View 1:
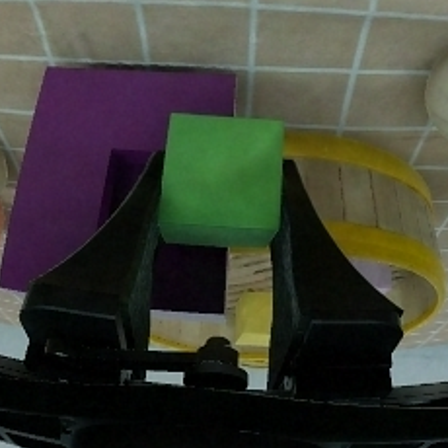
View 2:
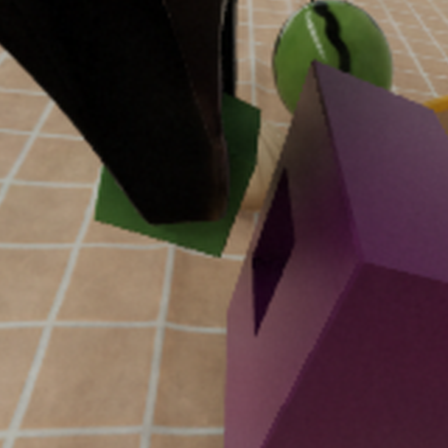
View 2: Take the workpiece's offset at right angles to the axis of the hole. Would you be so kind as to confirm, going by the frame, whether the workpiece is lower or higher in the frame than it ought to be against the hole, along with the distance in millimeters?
Higher, 16.5 mm

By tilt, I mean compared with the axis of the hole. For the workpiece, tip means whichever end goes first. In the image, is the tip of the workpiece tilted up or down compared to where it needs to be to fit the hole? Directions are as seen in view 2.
down

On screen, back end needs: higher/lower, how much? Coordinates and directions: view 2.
Lower, 5°

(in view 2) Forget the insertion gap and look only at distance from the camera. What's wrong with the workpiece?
Too far from the camera.

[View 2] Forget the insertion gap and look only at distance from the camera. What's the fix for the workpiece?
Move it toward the camera.

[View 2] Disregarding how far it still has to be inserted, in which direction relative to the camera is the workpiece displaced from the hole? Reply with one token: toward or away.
away
